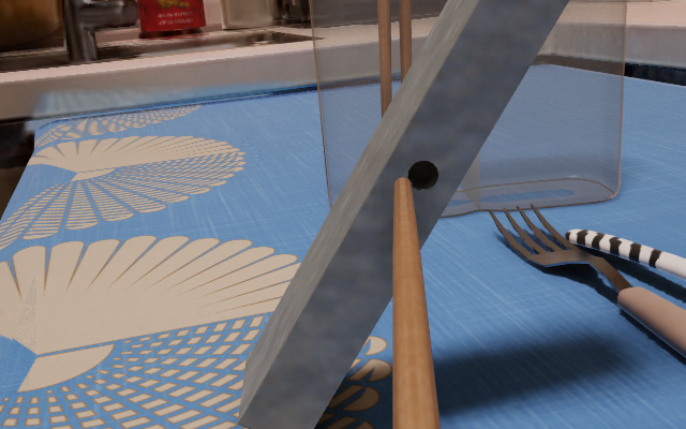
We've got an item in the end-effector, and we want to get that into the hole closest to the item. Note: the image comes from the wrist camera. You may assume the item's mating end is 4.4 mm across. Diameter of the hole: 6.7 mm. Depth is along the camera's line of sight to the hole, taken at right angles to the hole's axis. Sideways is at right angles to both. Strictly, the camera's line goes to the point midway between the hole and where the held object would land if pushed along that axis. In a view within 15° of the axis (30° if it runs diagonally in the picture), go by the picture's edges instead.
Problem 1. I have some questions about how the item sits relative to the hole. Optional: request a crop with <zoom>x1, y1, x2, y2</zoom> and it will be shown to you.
<zoom>340, 120, 470, 250</zoom>
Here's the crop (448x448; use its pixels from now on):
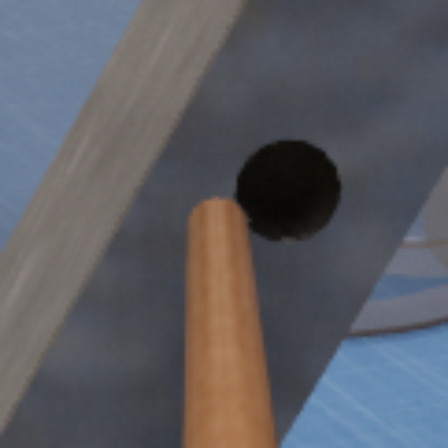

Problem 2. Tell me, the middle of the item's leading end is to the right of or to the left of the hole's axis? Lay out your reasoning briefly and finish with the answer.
Leading end at (216, 220), hole at (287, 191)
Gap along the axis ≈ 4.6 mm
Pushed straight in, it lands at (207, 202)
Its miss has a component of 74.6 px to the left
Scale that way ≈ 15.83 px/mm
Offset = 74.6 / 15.83 = 4.7 mm
Answer: left

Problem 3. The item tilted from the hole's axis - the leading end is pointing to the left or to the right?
right
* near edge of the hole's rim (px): (261, 146)
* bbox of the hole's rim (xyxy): [234, 139, 341, 243]
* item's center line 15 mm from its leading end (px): (222, 317)
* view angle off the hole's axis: 17°
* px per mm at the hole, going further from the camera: 15.1
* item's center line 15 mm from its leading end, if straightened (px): (251, 285)
